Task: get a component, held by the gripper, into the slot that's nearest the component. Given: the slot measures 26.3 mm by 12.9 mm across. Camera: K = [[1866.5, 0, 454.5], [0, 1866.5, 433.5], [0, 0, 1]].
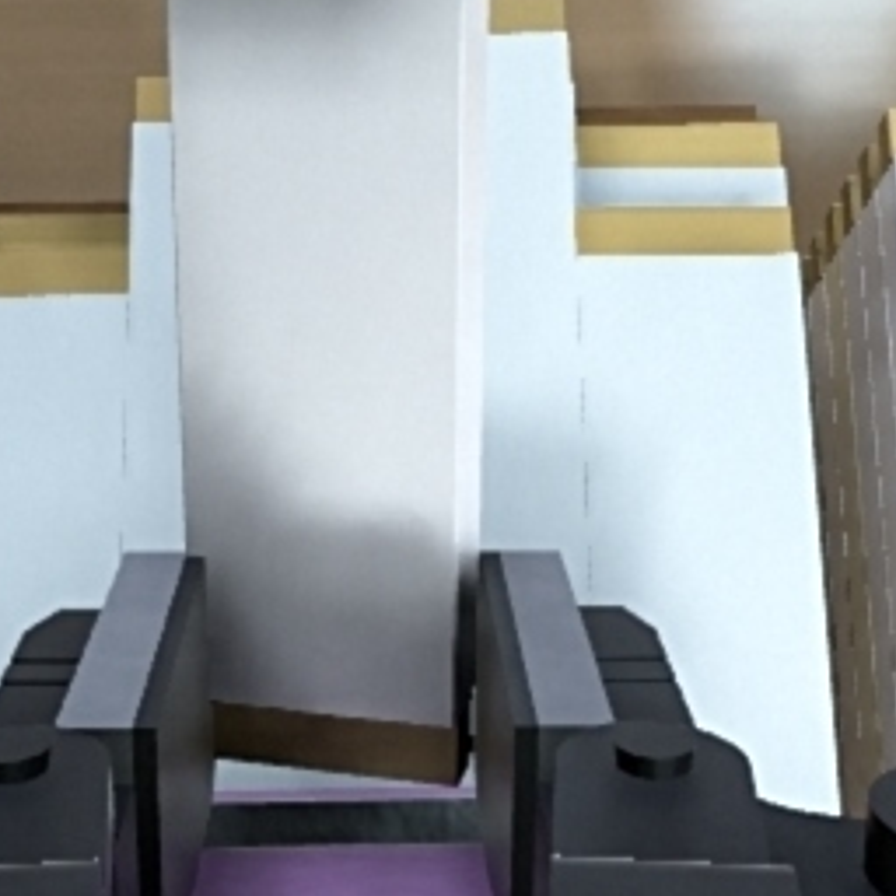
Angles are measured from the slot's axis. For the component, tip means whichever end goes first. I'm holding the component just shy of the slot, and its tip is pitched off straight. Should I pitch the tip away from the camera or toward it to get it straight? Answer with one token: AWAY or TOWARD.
TOWARD

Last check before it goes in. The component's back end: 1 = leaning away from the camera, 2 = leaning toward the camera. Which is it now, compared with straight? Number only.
2

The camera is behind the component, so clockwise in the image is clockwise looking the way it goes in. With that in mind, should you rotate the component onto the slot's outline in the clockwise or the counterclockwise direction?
Rotate it in the counterclockwise direction.

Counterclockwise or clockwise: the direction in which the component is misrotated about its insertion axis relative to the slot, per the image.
clockwise

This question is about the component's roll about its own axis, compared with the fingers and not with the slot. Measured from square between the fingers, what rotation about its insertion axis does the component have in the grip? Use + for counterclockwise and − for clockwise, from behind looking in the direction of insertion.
-15°
